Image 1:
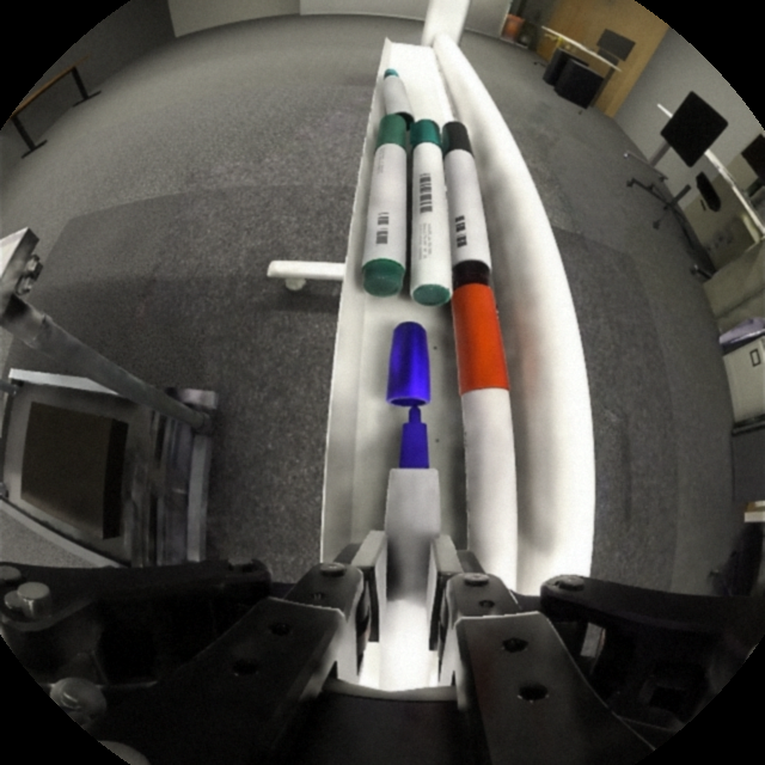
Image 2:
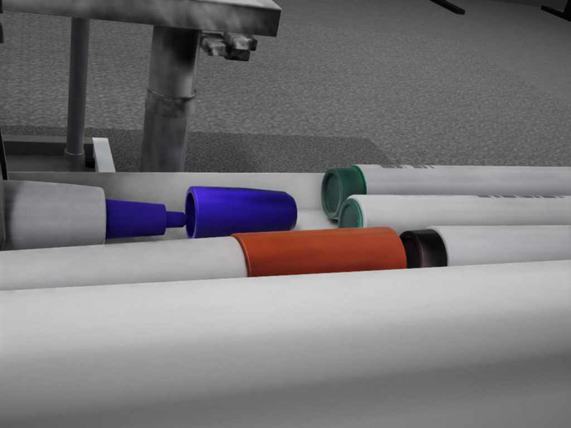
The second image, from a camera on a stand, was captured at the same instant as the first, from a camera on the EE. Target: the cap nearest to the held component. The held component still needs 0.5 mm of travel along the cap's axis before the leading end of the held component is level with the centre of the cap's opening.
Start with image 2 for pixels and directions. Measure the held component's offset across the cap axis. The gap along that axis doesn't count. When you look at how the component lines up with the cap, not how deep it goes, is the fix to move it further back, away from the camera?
Yes
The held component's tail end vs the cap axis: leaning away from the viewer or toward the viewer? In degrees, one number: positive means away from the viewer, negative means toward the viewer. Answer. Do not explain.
-1
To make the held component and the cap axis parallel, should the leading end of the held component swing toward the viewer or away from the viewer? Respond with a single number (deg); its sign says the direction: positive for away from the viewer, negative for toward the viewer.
-1
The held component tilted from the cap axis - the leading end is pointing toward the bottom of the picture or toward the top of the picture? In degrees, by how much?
down, 2°
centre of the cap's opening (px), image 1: (408, 402)
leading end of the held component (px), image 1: (414, 404)
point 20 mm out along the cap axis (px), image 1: (406, 461)
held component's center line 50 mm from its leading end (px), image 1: (411, 553)
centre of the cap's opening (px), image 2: (190, 215)
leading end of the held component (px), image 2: (190, 219)
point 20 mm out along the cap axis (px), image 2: (111, 216)
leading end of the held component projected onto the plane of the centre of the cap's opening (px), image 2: (192, 219)
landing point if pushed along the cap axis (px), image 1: (415, 402)
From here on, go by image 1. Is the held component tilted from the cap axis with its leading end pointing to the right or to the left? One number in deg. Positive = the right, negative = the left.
-1
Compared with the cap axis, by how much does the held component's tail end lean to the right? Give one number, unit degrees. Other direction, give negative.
1
